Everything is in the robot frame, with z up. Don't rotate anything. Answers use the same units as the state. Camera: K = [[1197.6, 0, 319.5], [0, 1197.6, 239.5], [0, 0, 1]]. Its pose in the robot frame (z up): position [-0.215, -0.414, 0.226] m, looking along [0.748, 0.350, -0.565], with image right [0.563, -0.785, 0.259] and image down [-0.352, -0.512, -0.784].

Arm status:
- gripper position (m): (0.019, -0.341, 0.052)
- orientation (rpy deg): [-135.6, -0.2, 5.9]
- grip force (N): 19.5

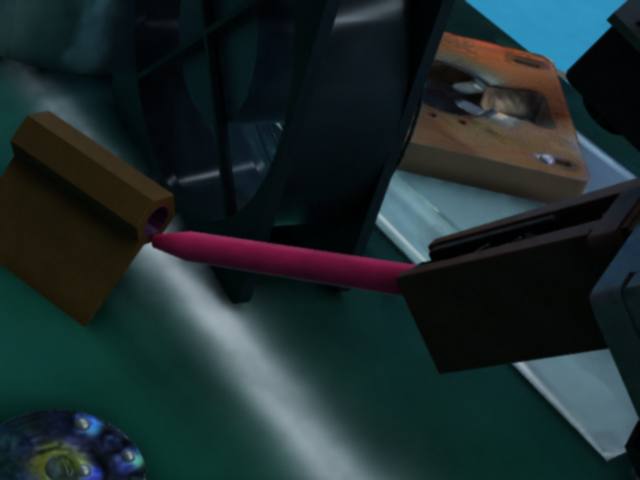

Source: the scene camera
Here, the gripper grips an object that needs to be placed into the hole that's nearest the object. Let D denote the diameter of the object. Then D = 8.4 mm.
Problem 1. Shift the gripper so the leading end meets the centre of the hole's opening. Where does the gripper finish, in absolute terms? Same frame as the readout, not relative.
(0.020, -0.339, 0.058)

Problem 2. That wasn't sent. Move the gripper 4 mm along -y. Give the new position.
(0.019, -0.345, 0.052)
